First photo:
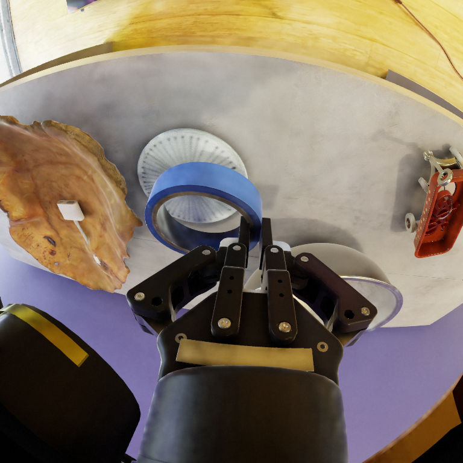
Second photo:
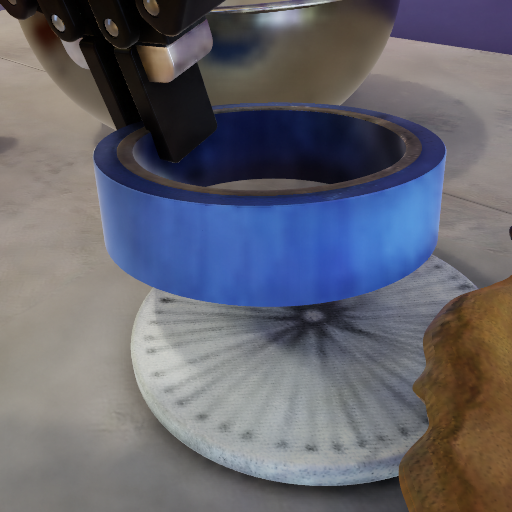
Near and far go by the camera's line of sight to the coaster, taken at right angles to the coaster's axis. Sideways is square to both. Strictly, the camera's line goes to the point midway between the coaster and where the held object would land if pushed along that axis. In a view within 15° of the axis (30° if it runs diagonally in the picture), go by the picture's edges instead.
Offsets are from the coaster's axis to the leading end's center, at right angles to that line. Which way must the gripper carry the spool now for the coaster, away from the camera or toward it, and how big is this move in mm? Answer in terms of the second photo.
Toward the camera, 16 mm.
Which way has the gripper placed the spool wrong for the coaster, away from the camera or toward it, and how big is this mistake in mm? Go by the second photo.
Away from the camera, 16 mm.
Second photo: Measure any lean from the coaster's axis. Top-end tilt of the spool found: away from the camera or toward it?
The top end is tilted 6° away from the camera.
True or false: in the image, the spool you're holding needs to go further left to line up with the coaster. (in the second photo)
False
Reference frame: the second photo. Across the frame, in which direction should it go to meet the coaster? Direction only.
right
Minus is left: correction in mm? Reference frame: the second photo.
12 mm
